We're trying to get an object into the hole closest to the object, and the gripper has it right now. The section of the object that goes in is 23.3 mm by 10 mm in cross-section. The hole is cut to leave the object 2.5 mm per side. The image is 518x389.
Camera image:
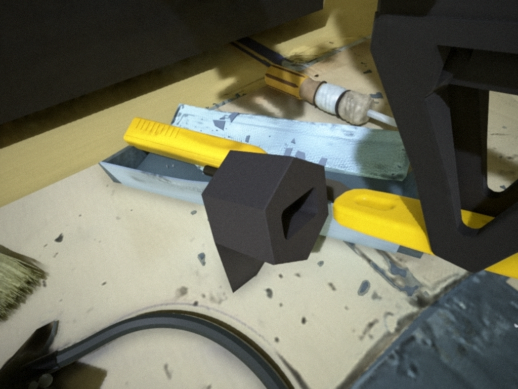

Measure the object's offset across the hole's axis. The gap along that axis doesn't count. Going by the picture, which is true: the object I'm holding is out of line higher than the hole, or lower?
higher
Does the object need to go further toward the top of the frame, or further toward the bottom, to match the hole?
Further toward the bottom
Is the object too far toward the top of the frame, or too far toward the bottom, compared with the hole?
Too far toward the top
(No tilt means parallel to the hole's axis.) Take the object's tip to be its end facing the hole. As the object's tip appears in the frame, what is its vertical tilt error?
Tip tilted up
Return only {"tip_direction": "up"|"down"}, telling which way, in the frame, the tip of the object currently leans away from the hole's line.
{"tip_direction": "up"}
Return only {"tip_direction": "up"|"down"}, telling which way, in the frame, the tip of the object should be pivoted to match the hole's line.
{"tip_direction": "down"}
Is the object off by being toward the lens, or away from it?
Away from the lens, 16.5 mm.
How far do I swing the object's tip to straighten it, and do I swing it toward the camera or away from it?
5°, toward the camera
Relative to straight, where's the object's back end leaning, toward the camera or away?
It's leaning toward the camera.
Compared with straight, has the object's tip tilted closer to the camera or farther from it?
Farther from the camera.
